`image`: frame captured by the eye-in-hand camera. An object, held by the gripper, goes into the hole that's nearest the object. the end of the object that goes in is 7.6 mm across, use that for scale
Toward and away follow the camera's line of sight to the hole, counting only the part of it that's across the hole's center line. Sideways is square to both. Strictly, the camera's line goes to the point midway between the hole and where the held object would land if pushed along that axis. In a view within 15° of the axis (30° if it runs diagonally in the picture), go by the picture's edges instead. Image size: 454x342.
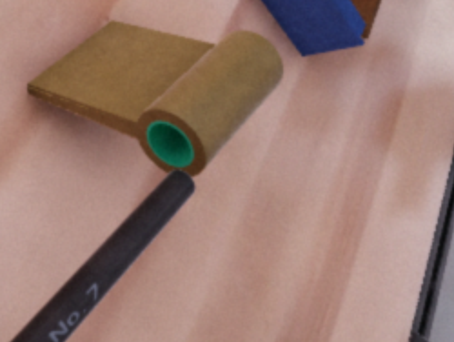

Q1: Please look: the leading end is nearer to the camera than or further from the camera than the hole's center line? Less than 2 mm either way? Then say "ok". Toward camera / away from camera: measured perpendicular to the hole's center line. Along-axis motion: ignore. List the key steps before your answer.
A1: Leading end at (186, 177), hole at (169, 144)
Gap along the axis ≈ 8.1 mm
Pushed straight in, it lands at (204, 156)
Its miss has a component of 14.9 px nearer to the camera
Scale that way ≈ 2.67 px/mm
Offset = 14.9 / 2.67 = 5.6 mm
Answer: Nearer

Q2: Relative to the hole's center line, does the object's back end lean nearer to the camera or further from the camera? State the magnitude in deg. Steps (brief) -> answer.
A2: If it were straight, the object would be seen about 52° from end-on
It's seen about 57° from end-on
Its back end leans 57 - 52 = 5° further from the camera, so its leading end points nearer to the camera
Answer: Further, 5°

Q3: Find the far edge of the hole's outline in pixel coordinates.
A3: (159, 155)

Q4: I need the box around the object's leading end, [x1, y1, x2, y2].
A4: [174, 165, 199, 189]

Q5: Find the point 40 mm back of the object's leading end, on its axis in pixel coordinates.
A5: (70, 305)

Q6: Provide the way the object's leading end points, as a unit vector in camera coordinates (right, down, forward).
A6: [0.63, -0.59, 0.50]

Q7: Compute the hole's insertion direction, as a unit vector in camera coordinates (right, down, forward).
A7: [0.61, -0.55, 0.57]

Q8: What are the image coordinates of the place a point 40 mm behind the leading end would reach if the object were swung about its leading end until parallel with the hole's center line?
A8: (74, 301)

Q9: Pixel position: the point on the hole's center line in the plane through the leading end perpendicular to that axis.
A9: (150, 163)
